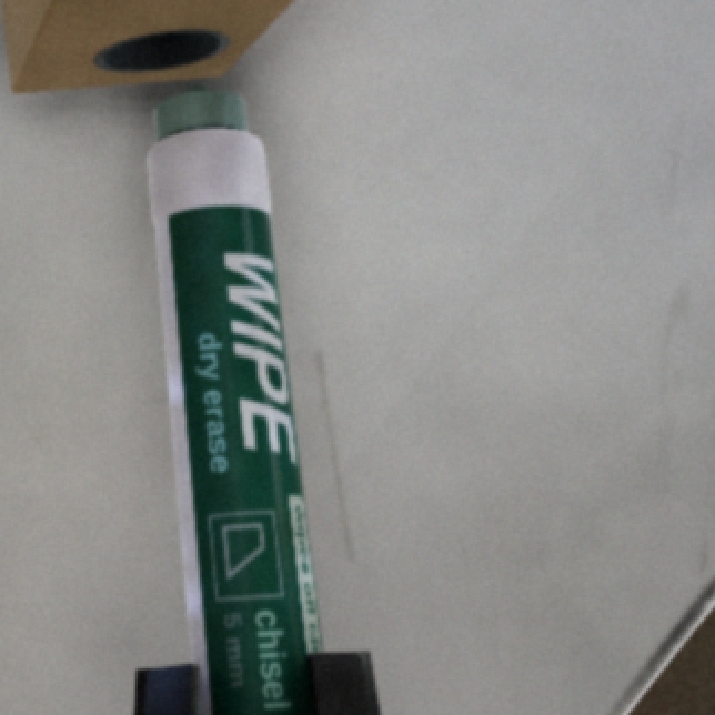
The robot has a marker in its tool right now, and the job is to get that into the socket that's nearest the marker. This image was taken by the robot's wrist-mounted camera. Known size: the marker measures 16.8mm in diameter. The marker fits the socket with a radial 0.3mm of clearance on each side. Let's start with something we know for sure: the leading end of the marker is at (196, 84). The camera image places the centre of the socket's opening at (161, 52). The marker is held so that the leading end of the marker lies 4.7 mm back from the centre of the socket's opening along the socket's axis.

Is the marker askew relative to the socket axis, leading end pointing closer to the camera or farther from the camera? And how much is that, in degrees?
9 deg farther
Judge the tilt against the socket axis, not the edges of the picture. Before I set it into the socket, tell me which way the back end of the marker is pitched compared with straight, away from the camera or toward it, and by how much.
Toward the camera by 9°
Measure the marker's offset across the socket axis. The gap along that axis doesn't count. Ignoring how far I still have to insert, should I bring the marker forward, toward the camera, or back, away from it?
I should bring it forward.
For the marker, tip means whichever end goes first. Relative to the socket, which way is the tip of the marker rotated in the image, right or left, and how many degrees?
Right, 3 degrees
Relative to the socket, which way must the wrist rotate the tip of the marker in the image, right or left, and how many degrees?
Left, 3 degrees
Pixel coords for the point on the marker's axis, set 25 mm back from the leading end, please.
(213, 248)
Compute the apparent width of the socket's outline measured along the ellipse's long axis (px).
120
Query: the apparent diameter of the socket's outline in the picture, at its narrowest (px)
33
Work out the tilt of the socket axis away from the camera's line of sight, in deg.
74
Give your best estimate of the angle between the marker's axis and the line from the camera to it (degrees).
66
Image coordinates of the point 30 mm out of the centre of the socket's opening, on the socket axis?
(194, 256)
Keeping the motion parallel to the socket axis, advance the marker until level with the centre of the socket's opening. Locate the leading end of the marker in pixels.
(191, 54)
